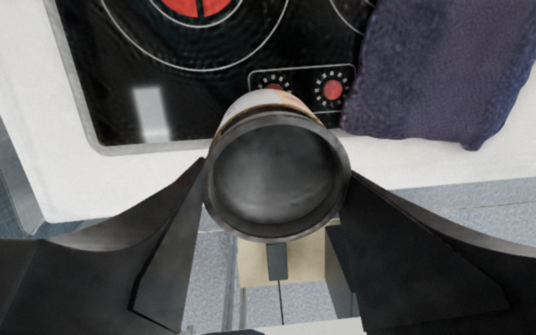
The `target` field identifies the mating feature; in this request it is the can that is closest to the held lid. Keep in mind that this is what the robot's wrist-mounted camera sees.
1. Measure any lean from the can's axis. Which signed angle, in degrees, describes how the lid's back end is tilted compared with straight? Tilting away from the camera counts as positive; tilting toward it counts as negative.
+7°

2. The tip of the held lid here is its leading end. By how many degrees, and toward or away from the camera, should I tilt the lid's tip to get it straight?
7 degrees, away from the camera.

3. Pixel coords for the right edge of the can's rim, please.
(335, 157)

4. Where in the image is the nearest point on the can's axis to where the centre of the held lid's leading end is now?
(273, 174)

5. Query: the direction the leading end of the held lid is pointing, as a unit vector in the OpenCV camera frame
[-0.09, -0.50, 0.86]

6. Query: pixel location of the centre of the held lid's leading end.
(274, 173)

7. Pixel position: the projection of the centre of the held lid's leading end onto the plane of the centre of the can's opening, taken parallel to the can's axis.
(273, 167)

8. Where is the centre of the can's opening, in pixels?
(272, 168)

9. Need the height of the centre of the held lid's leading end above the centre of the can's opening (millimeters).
7 mm

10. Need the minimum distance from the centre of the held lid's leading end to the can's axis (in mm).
1 mm
